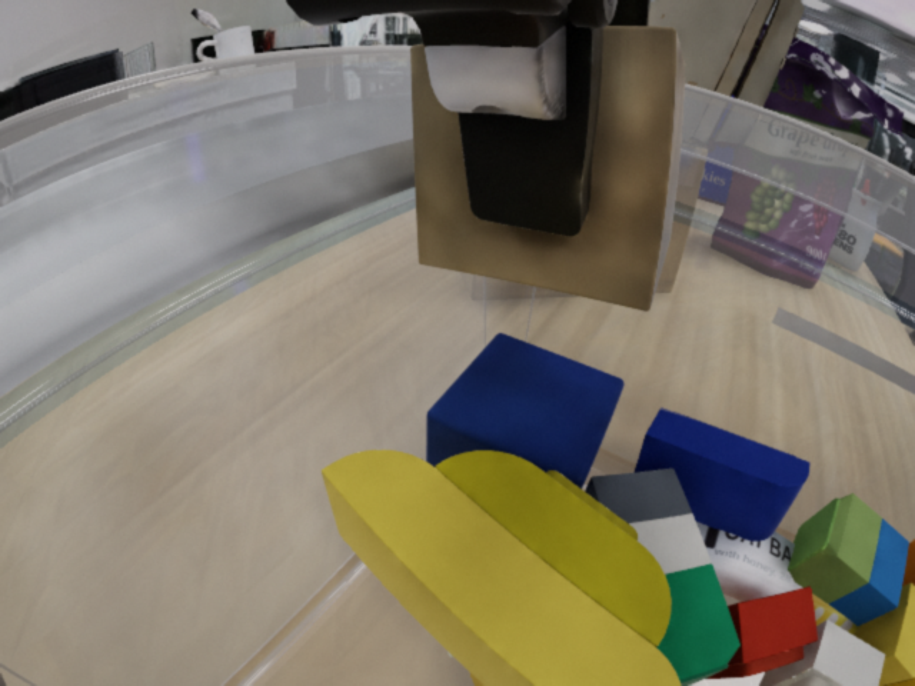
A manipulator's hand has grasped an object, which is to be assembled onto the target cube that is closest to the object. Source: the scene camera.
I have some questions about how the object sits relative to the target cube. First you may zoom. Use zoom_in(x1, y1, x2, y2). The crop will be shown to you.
zoom_in(250, 120, 740, 610)
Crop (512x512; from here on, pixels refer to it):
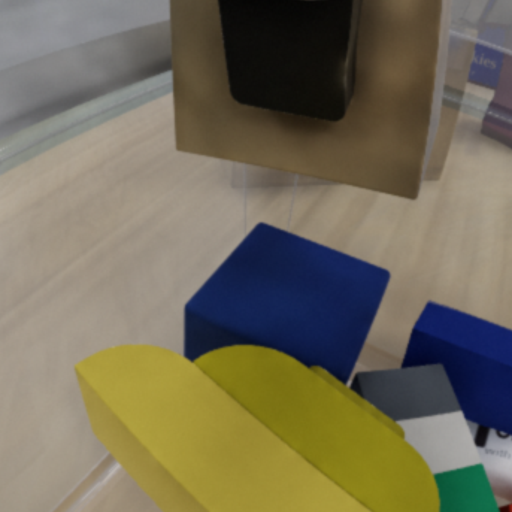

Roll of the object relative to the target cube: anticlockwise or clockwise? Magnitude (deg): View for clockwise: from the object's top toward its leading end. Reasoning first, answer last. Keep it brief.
Across its leading end, its midline runs from (221, 120) to (439, 158)
Matched to the target cube, that would run from (216, 122) to (440, 155)
So it's rolled about 4° clockwise
So: 4° clockwise

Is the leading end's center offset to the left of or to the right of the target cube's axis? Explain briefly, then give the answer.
Leading end at (320, 136), target cube at (297, 286)
Gap along the axis ≈ 49.3 mm
Pushed straight on, it lands at (291, 282)
Its miss has a component of 6.9 px to the left
Scale that way ≈ 3.25 px/mm
Offset = 6.9 / 3.25 = 2.1 mm
So: Left

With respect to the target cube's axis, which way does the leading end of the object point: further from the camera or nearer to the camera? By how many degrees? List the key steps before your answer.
If it were straight, the object would be seen about 66° from end-on
It's seen about 72° from end-on
Its top leans 72 - 66 = 6° further from the camera, so its leading end points nearer to the camera
So: 6° nearer

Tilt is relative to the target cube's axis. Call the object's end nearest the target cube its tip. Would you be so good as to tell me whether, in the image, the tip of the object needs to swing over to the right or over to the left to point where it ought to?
It needs to swing 8° over to the left.

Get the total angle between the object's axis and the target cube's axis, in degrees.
10
